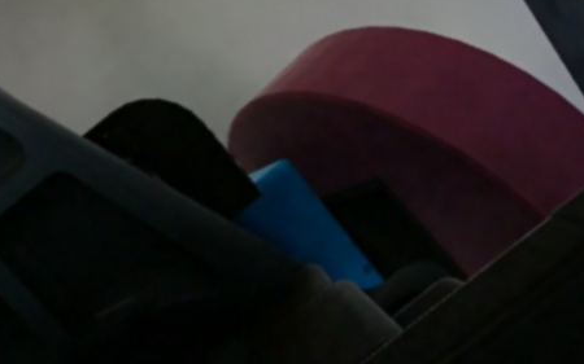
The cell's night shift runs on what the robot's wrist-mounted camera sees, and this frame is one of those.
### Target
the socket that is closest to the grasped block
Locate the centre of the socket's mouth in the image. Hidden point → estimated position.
[389, 270]

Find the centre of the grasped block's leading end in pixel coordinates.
[316, 238]

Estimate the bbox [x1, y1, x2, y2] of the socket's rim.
[290, 187, 511, 336]

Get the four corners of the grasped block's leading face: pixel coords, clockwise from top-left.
[238, 178], [287, 155], [414, 315], [336, 298]

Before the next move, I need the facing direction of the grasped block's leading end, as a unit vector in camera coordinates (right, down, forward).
[0.72, -0.64, 0.27]

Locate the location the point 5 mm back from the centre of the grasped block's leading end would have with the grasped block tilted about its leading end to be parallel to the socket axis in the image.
[305, 251]

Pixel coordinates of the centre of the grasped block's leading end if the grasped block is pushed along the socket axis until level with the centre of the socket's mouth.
[337, 213]

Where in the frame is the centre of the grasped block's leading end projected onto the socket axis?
[369, 296]

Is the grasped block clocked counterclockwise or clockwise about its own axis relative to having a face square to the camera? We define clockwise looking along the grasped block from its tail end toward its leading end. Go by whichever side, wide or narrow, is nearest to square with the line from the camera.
Clockwise

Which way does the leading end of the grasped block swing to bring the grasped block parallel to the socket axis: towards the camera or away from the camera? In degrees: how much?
7° away

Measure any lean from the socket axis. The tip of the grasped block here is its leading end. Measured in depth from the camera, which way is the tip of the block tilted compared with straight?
Toward the camera

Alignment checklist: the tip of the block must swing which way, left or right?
left

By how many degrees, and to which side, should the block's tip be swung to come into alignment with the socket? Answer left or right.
7 degrees, left

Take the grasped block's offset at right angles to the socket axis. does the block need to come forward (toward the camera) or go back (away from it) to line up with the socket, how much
back, 7.9 mm
